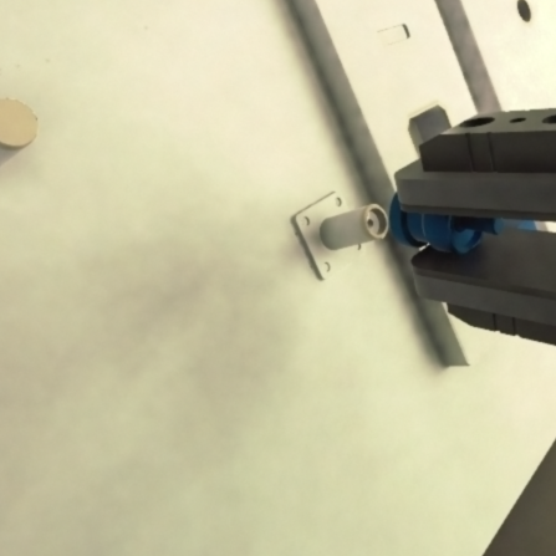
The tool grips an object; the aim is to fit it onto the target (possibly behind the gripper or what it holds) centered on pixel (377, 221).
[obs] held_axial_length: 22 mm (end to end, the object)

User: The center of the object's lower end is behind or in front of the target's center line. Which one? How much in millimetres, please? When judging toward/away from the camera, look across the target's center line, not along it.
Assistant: in front, 2.5 mm

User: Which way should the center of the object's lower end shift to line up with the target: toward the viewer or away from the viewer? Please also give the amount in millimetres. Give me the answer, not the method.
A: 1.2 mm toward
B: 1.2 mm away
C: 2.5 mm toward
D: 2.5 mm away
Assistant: D

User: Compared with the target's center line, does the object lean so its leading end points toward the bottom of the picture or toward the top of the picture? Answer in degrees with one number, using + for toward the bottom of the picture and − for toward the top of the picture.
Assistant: -16

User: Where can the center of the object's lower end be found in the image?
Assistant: (409, 213)

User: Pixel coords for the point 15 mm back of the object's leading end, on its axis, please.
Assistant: (468, 220)

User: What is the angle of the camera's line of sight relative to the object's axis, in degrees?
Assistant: 50°

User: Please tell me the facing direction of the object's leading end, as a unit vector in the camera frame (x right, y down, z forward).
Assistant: [-0.71, -0.11, 0.70]

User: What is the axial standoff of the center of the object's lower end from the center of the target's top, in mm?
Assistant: 11.8 mm

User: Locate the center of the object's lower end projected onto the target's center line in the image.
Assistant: (416, 211)

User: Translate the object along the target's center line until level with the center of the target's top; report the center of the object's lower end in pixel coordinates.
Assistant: (369, 222)
